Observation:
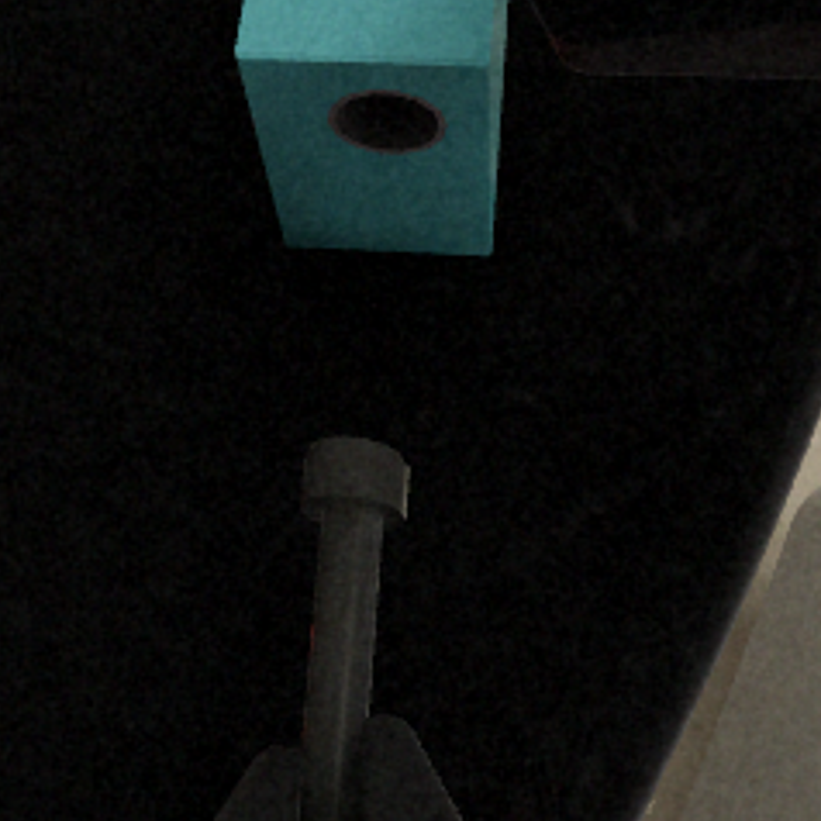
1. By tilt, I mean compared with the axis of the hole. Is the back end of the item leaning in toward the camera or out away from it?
toward

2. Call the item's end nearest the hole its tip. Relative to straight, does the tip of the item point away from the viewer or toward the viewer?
away

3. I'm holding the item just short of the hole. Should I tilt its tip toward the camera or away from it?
Toward the camera.
